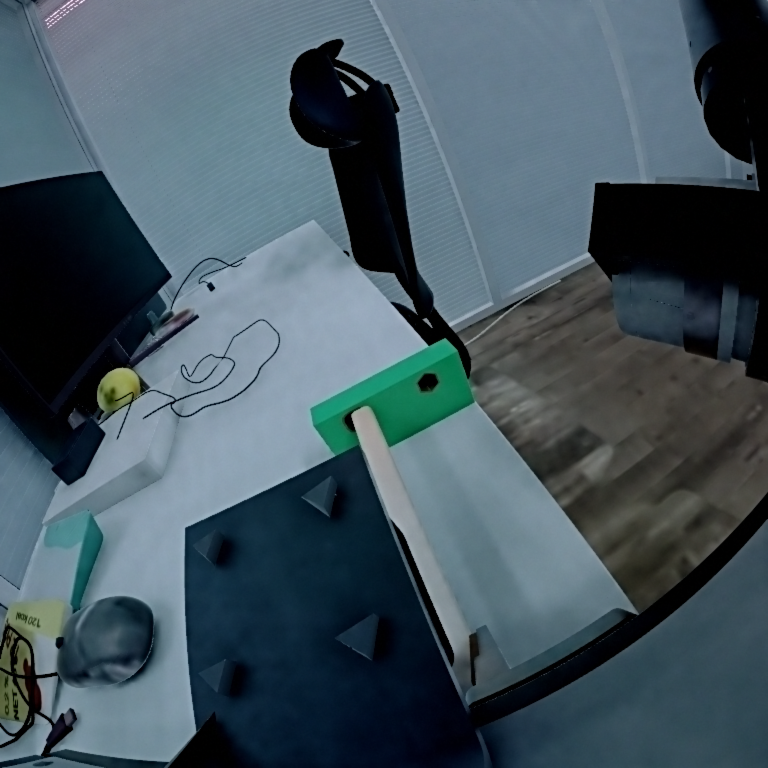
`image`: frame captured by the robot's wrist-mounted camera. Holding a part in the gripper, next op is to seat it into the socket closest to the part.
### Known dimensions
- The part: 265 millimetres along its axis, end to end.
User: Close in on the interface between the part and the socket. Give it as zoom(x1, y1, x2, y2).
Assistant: zoom(310, 370, 410, 470)
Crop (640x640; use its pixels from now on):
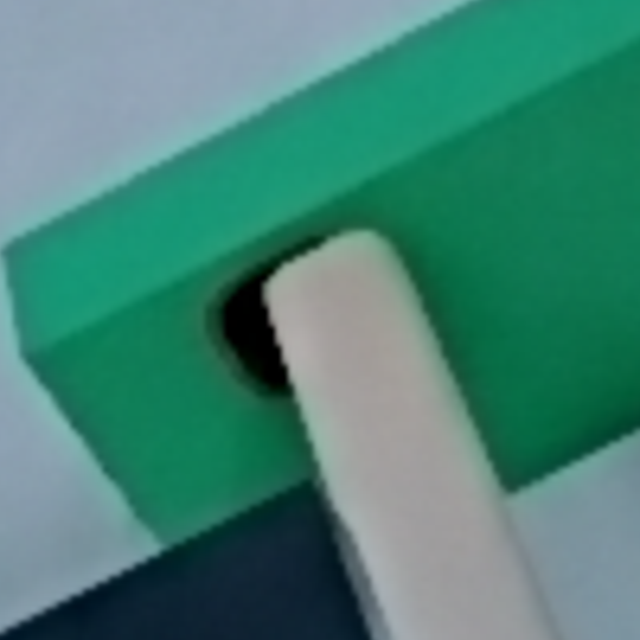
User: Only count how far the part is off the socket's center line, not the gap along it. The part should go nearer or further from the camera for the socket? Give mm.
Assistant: Further, 3 mm.
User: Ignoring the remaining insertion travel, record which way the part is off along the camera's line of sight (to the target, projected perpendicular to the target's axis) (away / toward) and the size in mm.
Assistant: Toward, 3 mm
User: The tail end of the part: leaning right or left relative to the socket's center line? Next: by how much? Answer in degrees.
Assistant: 0°
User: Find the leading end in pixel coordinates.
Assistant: x=338, y=292
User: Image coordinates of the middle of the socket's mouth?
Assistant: x=305, y=318
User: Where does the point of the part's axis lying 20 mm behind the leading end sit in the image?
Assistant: x=387, y=421
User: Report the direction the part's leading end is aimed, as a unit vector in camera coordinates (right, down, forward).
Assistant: [-0.26, -0.50, 0.83]
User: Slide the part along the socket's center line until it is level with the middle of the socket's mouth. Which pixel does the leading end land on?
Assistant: x=334, y=282
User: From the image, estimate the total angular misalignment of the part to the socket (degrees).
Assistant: 1°
